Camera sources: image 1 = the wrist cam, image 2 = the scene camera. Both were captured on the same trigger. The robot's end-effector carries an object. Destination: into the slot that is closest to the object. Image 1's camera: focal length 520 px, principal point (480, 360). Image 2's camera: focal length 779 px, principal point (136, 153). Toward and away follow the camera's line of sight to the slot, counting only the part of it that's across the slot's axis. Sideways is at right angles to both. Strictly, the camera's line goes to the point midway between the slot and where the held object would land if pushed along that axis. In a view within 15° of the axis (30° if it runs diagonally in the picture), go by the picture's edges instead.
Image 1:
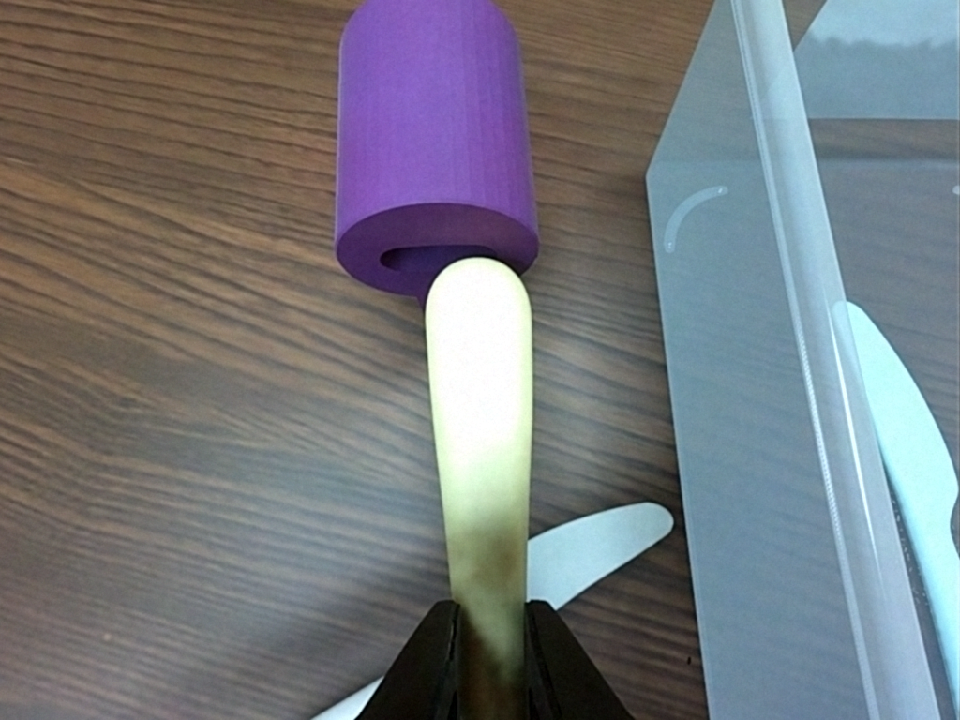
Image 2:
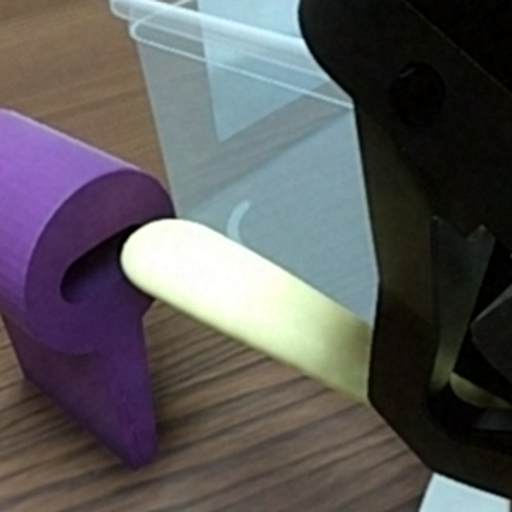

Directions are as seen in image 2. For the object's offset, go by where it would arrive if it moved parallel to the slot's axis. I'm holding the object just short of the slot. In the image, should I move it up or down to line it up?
down
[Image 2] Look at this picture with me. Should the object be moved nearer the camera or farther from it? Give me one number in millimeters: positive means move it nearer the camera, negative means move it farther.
+2.3 mm
